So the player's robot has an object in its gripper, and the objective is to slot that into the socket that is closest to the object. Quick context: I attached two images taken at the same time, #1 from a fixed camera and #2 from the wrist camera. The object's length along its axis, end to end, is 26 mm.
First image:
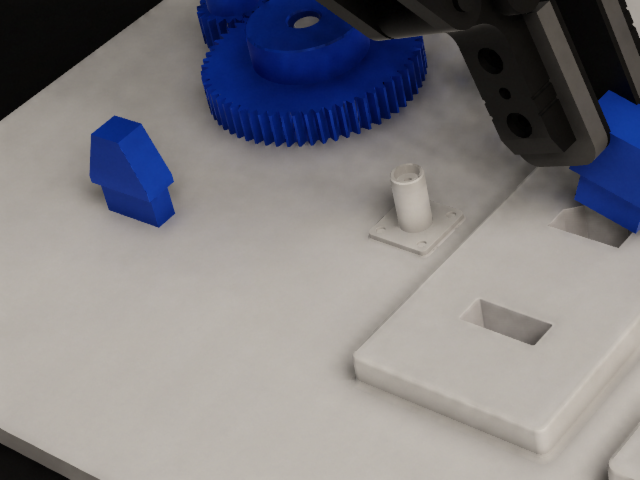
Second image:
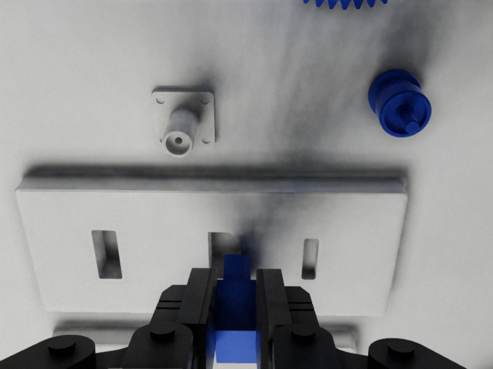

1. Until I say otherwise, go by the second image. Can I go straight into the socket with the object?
No. Swing the object's rear end 17° nearer to the camera, pivoting on its leading end. Shift the object 4.4 mm to the left and 2.5 mm nearer to the camera. Then push it straight in.
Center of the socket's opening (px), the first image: (594, 223)
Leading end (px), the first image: (613, 206)
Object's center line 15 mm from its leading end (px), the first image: (626, 160)
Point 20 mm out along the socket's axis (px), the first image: (587, 153)
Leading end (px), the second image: (238, 269)
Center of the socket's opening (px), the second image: (224, 256)
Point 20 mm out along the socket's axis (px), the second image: (221, 300)
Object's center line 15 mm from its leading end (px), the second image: (237, 312)
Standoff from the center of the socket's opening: 2.9 mm
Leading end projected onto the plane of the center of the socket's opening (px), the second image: (238, 263)
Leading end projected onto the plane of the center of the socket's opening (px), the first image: (614, 216)
